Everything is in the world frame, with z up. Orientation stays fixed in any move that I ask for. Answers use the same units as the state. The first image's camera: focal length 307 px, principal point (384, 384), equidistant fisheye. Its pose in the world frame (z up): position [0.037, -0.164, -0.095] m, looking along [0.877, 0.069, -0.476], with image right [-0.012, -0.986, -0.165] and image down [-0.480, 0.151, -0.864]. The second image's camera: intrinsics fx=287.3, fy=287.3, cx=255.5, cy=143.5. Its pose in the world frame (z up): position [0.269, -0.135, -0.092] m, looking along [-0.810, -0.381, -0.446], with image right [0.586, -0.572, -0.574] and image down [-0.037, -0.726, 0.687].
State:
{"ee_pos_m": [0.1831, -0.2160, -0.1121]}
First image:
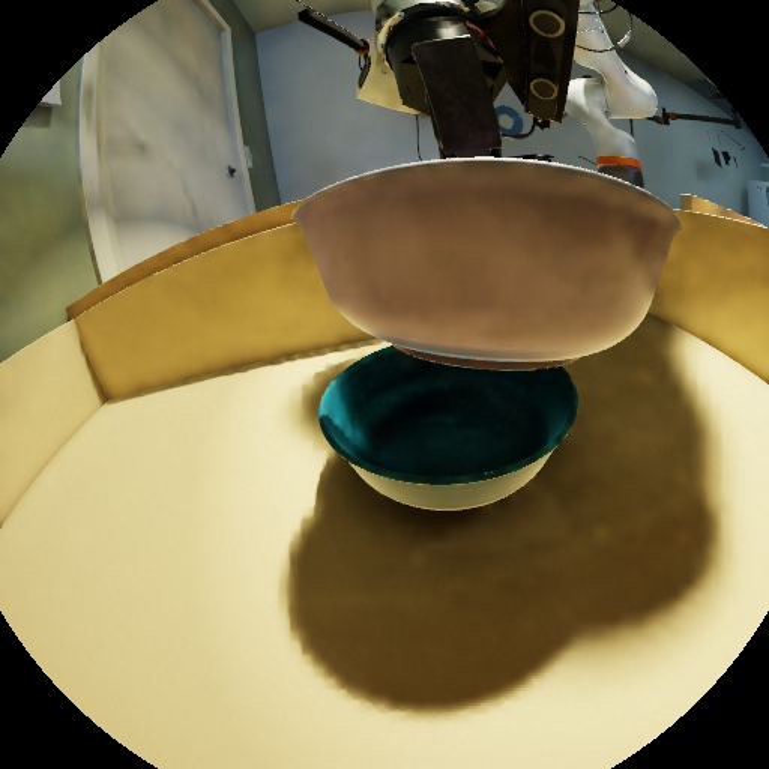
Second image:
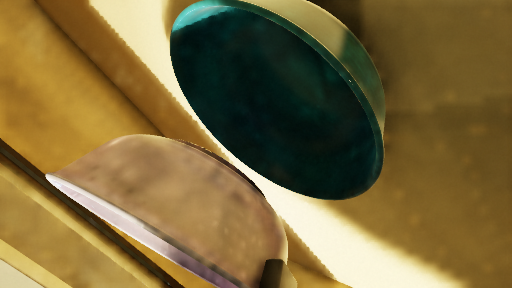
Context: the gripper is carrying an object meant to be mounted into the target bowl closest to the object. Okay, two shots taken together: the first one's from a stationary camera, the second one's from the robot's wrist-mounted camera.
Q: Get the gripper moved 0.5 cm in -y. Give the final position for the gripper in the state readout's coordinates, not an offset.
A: [0.1831, -0.2210, -0.1121]
